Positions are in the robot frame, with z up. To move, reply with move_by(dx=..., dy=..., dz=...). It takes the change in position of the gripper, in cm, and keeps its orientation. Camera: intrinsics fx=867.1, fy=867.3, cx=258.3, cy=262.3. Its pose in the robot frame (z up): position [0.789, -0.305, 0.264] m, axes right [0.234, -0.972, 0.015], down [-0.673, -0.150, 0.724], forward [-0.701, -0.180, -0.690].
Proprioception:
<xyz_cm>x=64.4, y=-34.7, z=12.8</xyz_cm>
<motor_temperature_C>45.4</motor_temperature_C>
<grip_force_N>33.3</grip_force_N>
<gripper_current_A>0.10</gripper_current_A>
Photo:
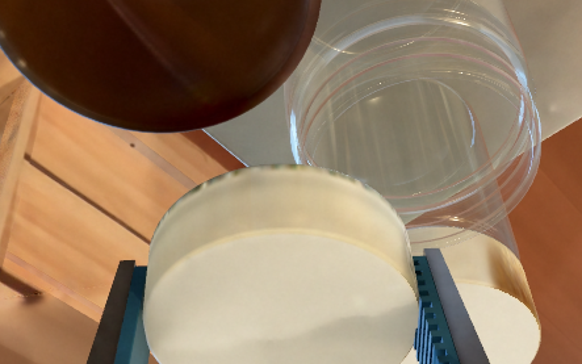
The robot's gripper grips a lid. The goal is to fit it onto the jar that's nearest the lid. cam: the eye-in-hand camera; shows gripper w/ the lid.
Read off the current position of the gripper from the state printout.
x=64.4, y=-34.7, z=12.8
